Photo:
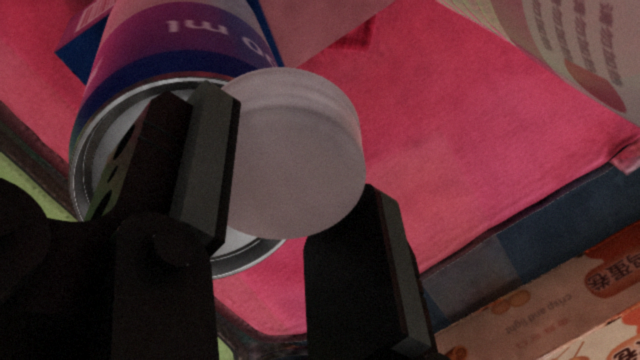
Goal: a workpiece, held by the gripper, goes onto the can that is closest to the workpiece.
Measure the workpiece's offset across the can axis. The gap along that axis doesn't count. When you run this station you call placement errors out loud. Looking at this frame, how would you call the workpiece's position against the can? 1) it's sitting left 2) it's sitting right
2

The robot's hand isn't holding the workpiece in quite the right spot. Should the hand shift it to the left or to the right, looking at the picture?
It should shift it to the left.

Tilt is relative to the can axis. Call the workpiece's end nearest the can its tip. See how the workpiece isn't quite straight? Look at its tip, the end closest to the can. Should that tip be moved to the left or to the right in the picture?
Left

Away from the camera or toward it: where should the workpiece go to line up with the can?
Away from it

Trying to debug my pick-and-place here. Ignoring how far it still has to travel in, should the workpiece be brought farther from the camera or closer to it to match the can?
Farther

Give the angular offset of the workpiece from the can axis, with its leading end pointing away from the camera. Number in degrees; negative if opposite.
-10
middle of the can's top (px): (195, 183)
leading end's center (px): (281, 135)
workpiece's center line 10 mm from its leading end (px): (281, 167)
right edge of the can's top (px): (292, 163)
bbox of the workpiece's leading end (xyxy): [200, 66, 359, 193]
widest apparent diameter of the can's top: 203 px
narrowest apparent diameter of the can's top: 172 px
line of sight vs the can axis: 30°
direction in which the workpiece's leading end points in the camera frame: [-0.05, -0.66, 0.75]
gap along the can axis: 5.7 mm
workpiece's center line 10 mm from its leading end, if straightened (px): (289, 158)
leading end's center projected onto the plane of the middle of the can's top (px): (276, 123)
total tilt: 14°
